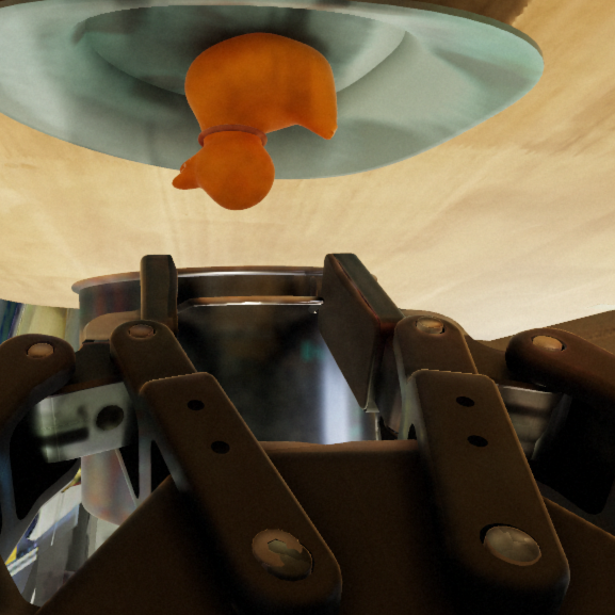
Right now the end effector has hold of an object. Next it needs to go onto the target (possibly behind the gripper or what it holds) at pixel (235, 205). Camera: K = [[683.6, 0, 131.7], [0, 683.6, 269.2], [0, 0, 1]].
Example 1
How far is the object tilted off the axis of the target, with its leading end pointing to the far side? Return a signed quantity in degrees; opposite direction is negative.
-6
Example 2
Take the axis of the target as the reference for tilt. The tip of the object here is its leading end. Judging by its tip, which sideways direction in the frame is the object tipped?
Left
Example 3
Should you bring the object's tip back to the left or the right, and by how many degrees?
The right, 5°
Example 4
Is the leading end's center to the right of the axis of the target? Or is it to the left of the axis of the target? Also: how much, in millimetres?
3.2 mm left
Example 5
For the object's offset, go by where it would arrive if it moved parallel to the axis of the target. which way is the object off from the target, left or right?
left
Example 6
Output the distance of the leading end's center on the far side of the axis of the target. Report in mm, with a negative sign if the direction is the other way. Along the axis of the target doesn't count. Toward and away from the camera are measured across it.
11.3
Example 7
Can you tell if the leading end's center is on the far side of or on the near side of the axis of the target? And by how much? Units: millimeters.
11.3 mm to the far side
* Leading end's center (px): (220, 283)
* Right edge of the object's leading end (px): (374, 278)
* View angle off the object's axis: 84°
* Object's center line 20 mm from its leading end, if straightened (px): (215, 344)
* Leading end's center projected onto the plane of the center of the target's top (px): (224, 214)
